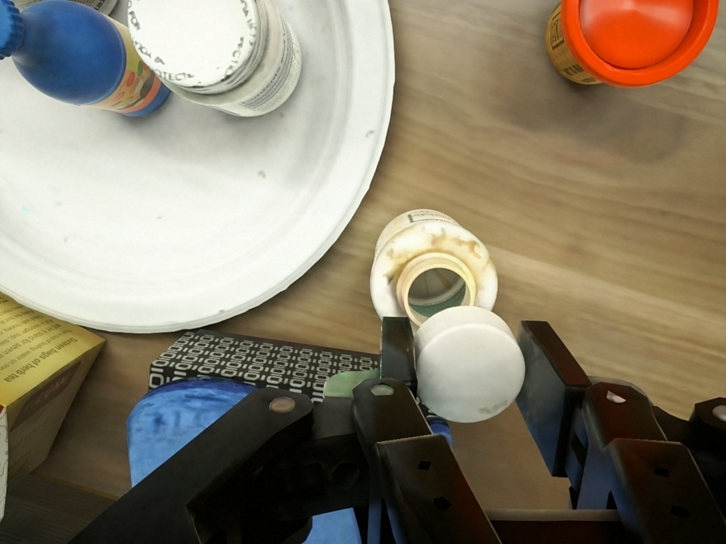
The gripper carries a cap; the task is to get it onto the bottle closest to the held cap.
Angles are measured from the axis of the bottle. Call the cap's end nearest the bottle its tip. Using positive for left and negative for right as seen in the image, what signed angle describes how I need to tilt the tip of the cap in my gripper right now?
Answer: -3°
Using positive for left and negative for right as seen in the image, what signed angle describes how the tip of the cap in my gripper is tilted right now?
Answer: 3°
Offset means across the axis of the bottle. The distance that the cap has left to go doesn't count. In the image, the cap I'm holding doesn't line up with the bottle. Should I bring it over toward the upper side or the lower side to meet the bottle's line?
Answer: upper
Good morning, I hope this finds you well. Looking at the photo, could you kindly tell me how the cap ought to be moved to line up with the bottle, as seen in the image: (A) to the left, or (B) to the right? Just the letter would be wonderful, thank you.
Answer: A
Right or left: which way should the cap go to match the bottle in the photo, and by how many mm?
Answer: Left, 3 mm
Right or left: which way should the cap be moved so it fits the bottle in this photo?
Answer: left
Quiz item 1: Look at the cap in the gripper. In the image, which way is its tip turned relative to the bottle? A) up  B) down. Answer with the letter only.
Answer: A
